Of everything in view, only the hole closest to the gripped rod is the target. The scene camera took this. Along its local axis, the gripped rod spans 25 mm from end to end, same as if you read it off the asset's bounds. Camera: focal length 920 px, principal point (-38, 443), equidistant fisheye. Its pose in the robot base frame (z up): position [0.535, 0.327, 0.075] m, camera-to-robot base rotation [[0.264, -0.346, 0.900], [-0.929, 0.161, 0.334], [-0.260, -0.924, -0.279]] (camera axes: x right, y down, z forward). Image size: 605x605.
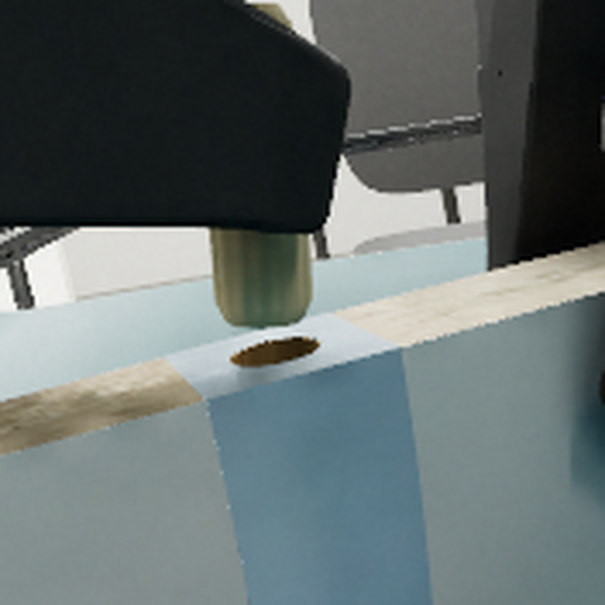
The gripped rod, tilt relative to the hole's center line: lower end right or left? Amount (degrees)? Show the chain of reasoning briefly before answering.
Lower end at (264, 319)
10 mm back along its center line: (257, 195)
If it were straight, that would be at (239, 197)
The difference has a component of 17.9 px right
At about 12.58 px/mm, that's 17.9 / 12.58 = 1.4 mm
Its back end leans asin(1.4 / 10) = 8° that way, so its lower end points left
Final answer: 8° left
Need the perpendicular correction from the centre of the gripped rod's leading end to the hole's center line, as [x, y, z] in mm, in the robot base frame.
[3.8, -0.4, 0.0]
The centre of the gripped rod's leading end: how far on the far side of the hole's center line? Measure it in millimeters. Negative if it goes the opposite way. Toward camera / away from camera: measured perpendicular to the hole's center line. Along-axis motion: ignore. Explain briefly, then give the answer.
Lower end at (264, 319), hole at (275, 351)
Gap along the axis ≈ 3.8 mm
Pushed straight in, it lands at (272, 364)
Its miss has a component of 12.1 px to the near side
Scale that way ≈ 3.18 px/mm
Offset = 12.1 / 3.18 = 3.8 mm
Final answer: -3.8
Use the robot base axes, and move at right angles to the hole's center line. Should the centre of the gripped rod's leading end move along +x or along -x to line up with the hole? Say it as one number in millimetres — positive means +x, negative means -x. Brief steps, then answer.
Move right ≈ 0.4 mm, along [-0.01, -1.00, 0.00]
Move to the far side ≈ 3.8 mm, along [1.00, -0.01, 0.00]
x: 0.4 × -0.01 + 3.8 × 1.0 = 3.8 mm
Final answer: 3.8
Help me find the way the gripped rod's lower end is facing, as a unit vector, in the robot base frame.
[0.01, 0.14, -0.99]
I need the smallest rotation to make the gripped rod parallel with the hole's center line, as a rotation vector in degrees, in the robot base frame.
[-8, 1, 0]
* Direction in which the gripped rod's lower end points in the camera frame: [0.13, 0.93, 0.34]
